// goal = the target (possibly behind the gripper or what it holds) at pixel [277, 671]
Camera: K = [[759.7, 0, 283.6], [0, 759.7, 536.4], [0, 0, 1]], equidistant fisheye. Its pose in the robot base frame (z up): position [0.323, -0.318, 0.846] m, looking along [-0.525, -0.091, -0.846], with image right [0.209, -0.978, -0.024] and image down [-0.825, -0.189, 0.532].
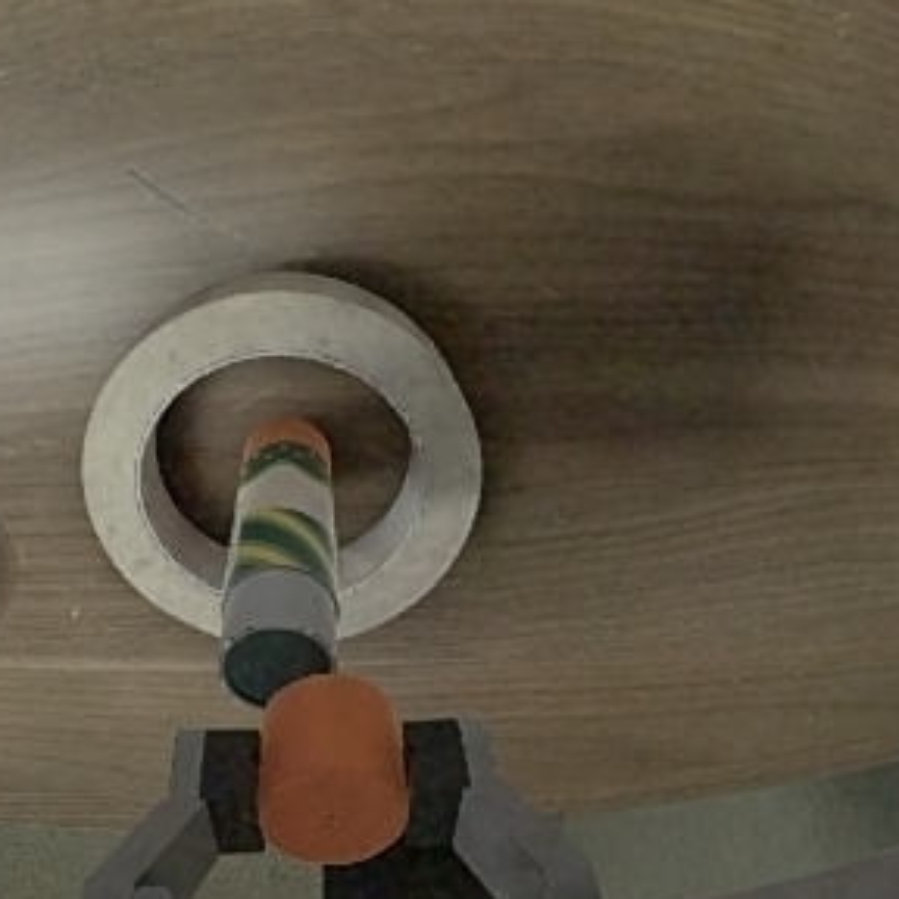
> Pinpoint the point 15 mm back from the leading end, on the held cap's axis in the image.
[330, 782]
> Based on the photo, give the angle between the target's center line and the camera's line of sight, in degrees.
42
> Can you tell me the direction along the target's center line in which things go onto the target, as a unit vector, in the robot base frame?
[0.00, 0.00, -1.00]
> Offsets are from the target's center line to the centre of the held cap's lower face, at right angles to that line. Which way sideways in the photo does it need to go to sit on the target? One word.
left
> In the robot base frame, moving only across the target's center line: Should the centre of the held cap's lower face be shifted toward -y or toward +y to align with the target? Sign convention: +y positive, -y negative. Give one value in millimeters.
11.0
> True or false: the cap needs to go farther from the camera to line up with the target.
False
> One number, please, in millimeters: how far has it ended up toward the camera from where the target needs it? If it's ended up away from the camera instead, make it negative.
-4.7 mm
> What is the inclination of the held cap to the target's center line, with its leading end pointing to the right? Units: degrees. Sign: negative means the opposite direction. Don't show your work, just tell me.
0
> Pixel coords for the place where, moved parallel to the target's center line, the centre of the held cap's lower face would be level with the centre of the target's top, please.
[327, 688]
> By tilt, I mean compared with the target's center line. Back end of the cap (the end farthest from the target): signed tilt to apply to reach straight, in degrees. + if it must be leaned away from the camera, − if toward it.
5°
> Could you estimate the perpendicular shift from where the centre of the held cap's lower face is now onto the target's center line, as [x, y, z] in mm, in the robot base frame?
[2.4, 11.0, 0.0]
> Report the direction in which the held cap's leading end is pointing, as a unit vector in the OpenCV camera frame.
[0.02, -0.45, 0.89]
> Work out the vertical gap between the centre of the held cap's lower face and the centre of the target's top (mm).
11.2
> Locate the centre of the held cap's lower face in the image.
[328, 727]
